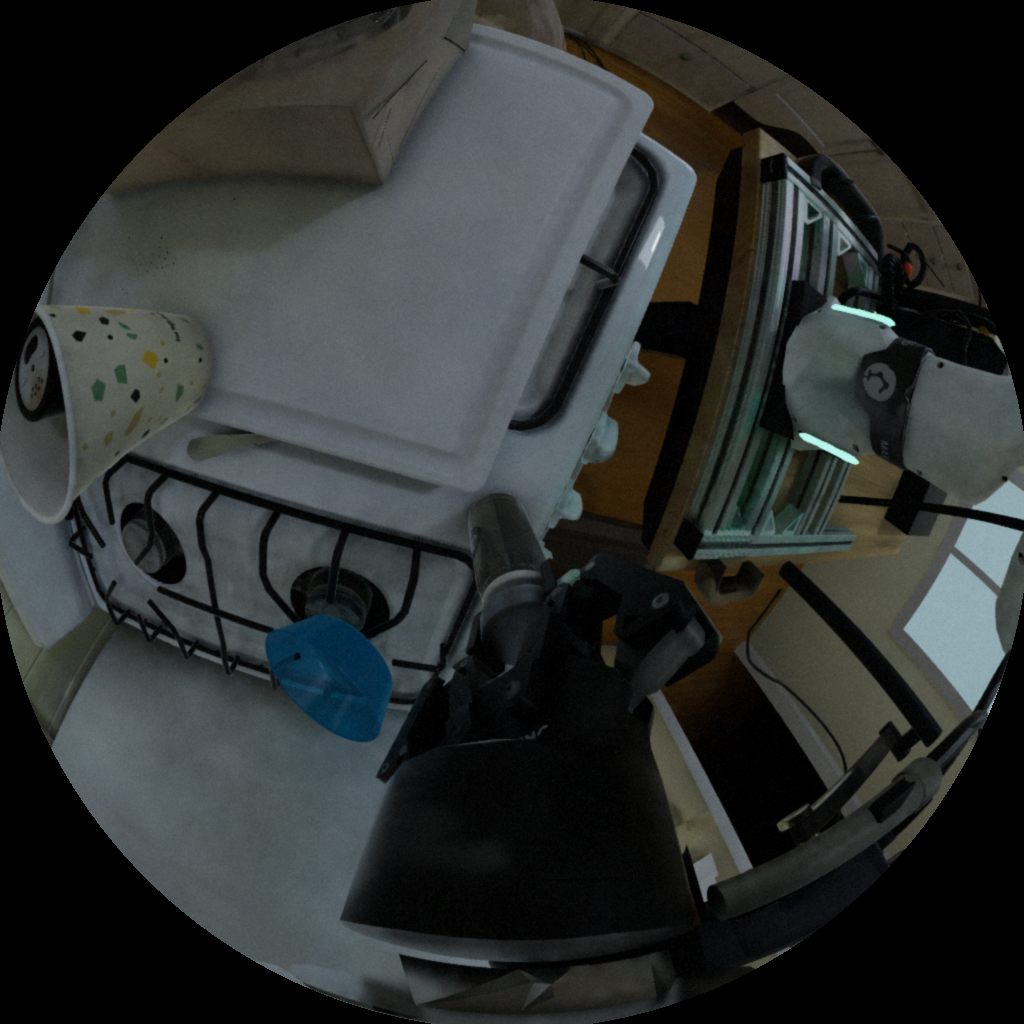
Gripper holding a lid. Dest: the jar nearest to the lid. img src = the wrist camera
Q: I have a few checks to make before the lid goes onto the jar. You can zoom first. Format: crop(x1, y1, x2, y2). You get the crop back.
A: crop(430, 550, 580, 700)
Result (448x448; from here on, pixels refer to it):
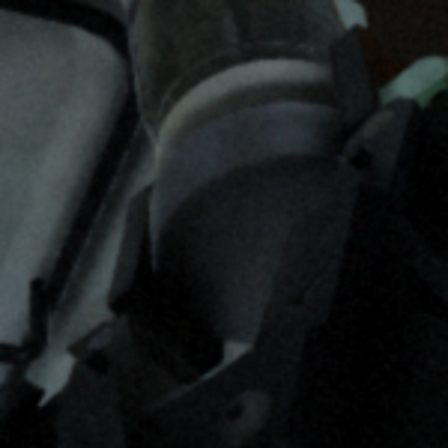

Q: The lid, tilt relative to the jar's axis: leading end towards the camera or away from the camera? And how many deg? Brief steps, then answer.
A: If it were straight, the lid would be seen about 47° from end-on
It's seen about 42° from end-on
Its back end leans 47 - 42 = 5° towards the camera, so its leading end points away from the camera
Answer: away, 5 degrees

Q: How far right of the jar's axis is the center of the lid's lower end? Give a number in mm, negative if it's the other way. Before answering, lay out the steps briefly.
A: Leading end at (278, 203), jar at (270, 164)
Gap along the axis ≈ 9.5 mm
Pushed straight on, it lands at (267, 165)
Its miss has a component of 3.1 px left
Scale that way ≈ 5.69 px/mm
Offset = 3.1 / 5.69 = 0.5 mm
Answer: -0.5
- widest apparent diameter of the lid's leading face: 257 px
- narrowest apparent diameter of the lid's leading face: 188 px
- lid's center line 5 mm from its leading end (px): (282, 223)
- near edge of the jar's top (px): (247, 83)
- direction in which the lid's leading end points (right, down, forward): [-0.11, -0.41, 0.91]
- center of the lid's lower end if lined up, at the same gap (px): (281, 202)
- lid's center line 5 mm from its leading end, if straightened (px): (284, 224)
